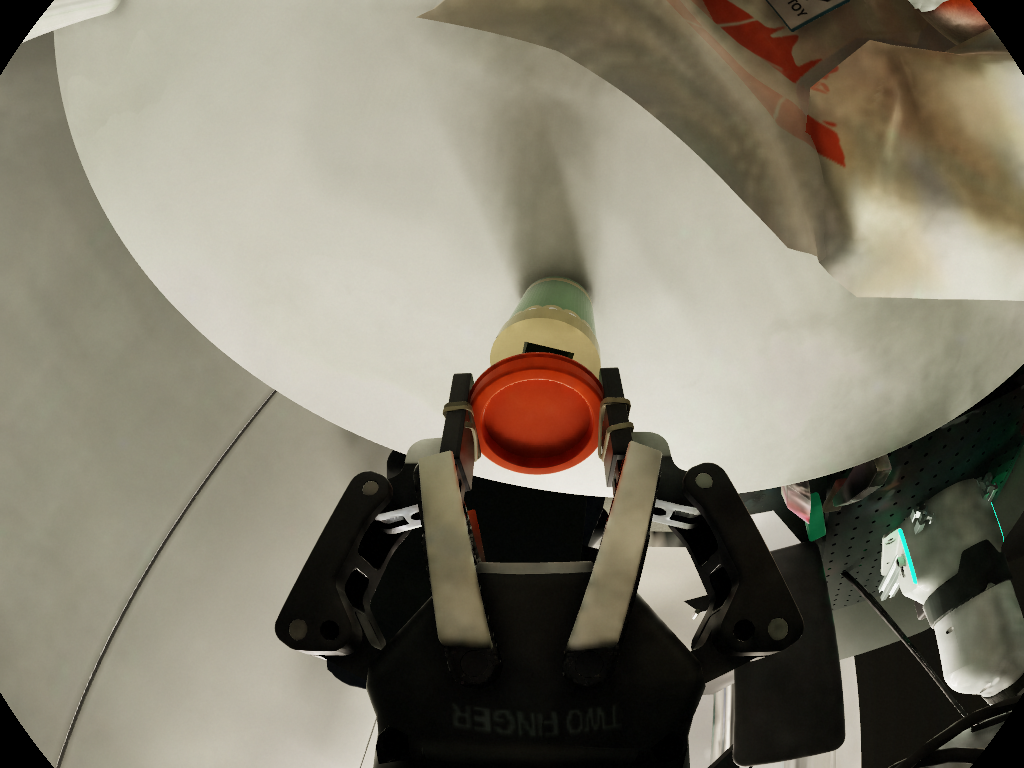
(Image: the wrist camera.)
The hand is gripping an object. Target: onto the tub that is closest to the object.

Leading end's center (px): [537, 414]
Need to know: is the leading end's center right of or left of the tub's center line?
Right
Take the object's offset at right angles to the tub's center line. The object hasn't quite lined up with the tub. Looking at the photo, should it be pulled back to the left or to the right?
It should be pulled back to the left.
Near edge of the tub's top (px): [554, 319]
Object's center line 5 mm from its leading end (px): [537, 422]
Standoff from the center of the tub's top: 0.028 m
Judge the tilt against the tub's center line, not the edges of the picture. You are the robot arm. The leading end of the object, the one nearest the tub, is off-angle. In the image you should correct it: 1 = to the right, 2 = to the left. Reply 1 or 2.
1
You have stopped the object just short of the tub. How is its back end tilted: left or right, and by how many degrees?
Right, 8°
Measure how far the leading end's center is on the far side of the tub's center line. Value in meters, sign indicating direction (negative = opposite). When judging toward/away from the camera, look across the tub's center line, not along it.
0.001
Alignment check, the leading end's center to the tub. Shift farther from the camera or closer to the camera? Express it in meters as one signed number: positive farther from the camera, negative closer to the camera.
-0.001
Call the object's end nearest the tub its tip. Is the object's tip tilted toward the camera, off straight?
No.
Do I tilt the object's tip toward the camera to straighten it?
Yes.
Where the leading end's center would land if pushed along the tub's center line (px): [546, 368]
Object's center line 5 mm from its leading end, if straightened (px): [535, 423]
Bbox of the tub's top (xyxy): [490, 318, 600, 408]
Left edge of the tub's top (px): [489, 355]
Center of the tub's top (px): [544, 366]
